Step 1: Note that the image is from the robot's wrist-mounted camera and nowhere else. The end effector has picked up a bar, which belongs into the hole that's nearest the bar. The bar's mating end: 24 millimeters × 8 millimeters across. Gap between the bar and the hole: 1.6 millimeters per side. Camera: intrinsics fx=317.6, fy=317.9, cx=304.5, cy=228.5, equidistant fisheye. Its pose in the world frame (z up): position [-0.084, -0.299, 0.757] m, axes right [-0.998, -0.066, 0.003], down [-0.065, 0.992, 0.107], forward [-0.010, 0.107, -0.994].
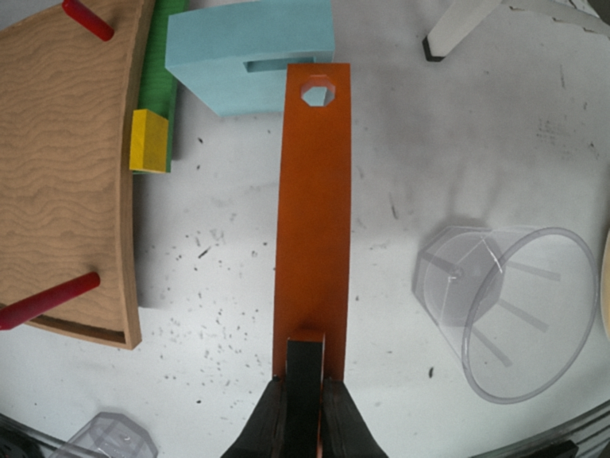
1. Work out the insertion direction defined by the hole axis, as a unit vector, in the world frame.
[0.12, -0.99, 0.00]
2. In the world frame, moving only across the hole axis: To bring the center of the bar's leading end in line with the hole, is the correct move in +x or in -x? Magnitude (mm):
+x, 15.0 mm
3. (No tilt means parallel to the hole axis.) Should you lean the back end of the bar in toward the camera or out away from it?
away
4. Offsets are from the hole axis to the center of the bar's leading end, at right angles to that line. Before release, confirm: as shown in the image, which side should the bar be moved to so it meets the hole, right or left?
Left
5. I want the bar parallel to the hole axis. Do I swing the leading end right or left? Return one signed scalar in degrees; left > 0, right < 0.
5
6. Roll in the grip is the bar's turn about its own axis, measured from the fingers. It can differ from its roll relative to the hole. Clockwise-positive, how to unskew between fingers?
+6°
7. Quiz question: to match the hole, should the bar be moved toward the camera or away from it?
Toward it
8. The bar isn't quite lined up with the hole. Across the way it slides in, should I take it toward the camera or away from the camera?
toward
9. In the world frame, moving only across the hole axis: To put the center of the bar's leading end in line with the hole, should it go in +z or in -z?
+z
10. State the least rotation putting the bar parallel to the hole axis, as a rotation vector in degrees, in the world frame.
[-12, -1, 5]
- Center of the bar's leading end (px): x=319, y=68
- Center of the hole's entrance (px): x=280, y=64
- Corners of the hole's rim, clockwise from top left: x=242, y=62, x=315, y=56, x=314, y=68, x=247, y=72
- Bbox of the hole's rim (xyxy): [242, 56, 315, 72]
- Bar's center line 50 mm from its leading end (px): x=315, y=191
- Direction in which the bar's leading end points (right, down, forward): [0.04, -0.99, 0.11]
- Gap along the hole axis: 1.8 mm
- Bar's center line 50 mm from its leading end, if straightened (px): x=327, y=194
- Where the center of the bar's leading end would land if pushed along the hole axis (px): x=318, y=64
